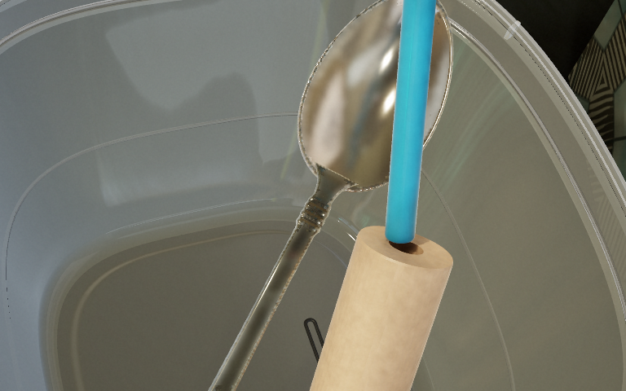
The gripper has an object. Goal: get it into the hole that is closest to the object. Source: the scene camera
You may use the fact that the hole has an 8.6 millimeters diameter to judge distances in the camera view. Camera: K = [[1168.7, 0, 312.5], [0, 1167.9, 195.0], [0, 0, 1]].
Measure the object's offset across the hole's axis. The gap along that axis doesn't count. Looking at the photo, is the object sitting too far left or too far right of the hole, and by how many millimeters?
Too far left, 2.1 mm

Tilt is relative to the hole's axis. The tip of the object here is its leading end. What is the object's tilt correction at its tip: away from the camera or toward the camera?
The tip needs 7° toward the camera.

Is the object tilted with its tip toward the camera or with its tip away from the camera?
It's tilted 7° with its tip away from the camera.

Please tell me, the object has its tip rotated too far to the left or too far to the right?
Too far to the right.

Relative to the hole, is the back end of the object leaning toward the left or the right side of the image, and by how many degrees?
Toward the left side, 12 degrees

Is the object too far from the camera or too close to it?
Too far from the camera, by 1.3 mm.

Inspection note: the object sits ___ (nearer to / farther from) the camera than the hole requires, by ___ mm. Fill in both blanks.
Farther from, 1.3 mm
